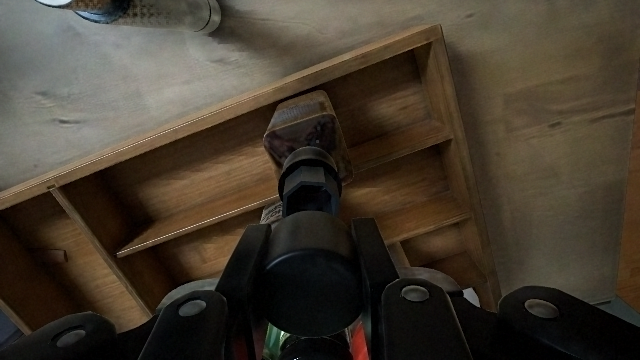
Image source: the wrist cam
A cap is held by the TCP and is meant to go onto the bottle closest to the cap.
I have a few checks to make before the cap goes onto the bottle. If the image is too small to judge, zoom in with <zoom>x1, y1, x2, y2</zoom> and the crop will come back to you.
<zoom>240, 140, 440, 340</zoom>
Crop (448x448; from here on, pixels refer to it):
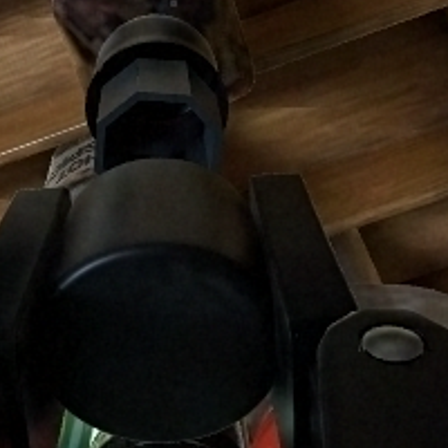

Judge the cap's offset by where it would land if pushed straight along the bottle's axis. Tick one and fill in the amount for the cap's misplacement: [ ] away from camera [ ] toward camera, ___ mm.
Away from camera, 1.6 mm

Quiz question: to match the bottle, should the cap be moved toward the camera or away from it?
Toward it

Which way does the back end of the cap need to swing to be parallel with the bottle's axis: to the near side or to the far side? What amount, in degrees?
near side, 0.1°
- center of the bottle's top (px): (158, 151)
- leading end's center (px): (160, 245)
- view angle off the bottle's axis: 26.5°
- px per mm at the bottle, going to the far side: 5.6
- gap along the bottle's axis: 24.4 mm
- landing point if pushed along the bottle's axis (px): (158, 160)
